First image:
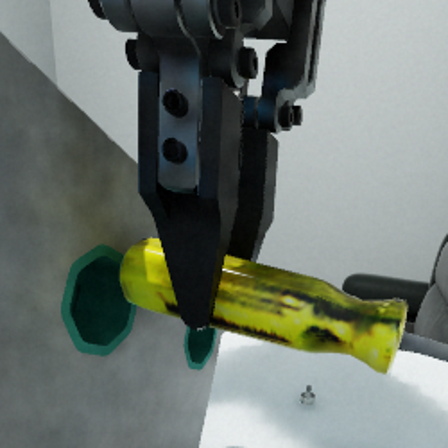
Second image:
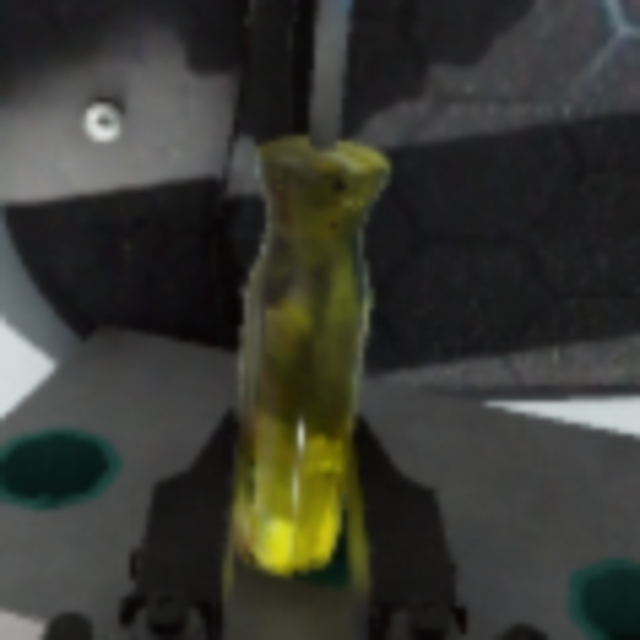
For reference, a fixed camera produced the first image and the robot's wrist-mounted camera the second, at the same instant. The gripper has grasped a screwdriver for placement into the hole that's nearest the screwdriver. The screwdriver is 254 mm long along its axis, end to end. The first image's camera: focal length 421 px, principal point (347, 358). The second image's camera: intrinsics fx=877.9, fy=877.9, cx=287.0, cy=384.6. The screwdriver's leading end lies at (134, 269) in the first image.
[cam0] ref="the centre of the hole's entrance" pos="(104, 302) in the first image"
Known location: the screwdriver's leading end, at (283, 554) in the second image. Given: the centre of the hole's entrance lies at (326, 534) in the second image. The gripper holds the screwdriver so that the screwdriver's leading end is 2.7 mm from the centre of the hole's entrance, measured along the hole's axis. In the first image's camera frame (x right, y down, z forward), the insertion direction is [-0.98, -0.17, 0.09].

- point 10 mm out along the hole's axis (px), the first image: (136, 307)
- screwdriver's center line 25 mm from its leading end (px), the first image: (209, 290)
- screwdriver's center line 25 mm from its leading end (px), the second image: (292, 452)
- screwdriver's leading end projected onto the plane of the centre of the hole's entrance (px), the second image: (282, 563)
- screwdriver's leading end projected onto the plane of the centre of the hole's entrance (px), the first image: (126, 268)
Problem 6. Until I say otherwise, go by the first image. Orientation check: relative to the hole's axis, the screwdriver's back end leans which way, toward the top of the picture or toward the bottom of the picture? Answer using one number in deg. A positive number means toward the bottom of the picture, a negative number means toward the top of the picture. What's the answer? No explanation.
6
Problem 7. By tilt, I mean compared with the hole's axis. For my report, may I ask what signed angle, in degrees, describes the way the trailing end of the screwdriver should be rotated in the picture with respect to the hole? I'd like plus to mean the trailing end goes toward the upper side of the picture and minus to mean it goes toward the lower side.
+6°
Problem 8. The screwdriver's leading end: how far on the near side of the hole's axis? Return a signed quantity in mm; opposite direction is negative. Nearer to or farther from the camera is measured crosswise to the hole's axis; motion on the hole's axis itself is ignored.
-8.3
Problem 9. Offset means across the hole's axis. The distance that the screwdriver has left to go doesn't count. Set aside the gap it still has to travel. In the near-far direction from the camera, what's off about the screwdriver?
It's too far from the camera.
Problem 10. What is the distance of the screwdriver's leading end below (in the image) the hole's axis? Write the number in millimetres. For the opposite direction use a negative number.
-11.2
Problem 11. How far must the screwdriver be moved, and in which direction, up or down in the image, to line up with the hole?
11.2 mm down
